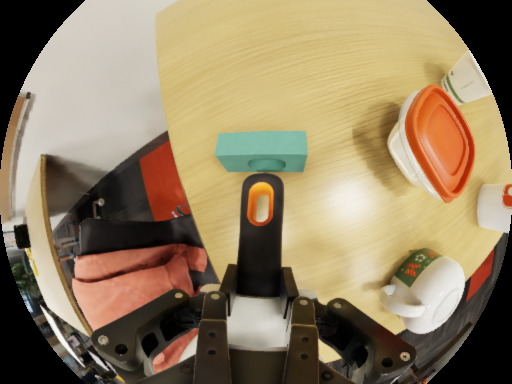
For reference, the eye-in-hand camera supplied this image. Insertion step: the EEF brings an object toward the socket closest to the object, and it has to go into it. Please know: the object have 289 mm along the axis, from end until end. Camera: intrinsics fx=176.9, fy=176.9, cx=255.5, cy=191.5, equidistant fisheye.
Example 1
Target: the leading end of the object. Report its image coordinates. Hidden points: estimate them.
(263, 175)
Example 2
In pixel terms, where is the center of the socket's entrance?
(266, 164)
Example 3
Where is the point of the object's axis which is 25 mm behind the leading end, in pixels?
(262, 202)
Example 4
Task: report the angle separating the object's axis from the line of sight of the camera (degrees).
67
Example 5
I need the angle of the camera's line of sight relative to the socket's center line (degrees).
65
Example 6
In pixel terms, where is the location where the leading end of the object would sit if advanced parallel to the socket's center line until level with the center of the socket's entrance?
(264, 159)
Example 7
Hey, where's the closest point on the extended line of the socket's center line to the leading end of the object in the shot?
(265, 179)
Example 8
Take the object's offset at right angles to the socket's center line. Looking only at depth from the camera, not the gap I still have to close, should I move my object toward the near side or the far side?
Toward the far side.
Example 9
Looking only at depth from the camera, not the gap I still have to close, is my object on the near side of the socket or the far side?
It's on the near side.
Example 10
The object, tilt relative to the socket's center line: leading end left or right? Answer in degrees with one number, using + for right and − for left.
-1
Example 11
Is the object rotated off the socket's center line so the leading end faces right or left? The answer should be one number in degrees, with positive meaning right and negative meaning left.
-1
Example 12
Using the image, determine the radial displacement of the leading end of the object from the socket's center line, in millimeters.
11
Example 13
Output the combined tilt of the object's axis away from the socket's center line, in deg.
1
